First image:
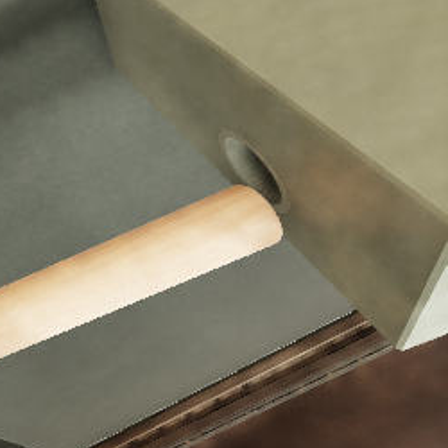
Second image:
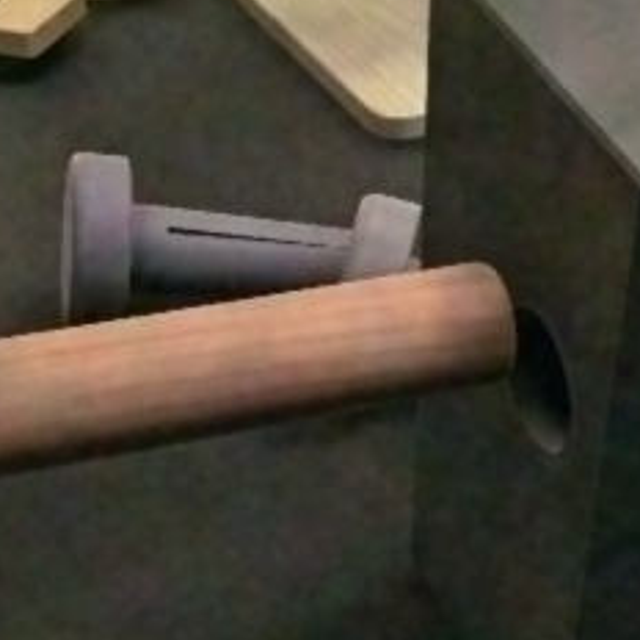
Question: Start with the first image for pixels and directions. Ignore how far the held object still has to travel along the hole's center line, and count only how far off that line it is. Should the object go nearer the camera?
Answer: No
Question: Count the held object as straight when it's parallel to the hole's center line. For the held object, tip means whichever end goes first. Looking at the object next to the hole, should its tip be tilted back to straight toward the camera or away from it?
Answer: Its tip should be tilted back toward the camera.
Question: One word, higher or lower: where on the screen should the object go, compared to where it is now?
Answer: higher
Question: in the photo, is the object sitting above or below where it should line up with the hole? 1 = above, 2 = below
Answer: 2
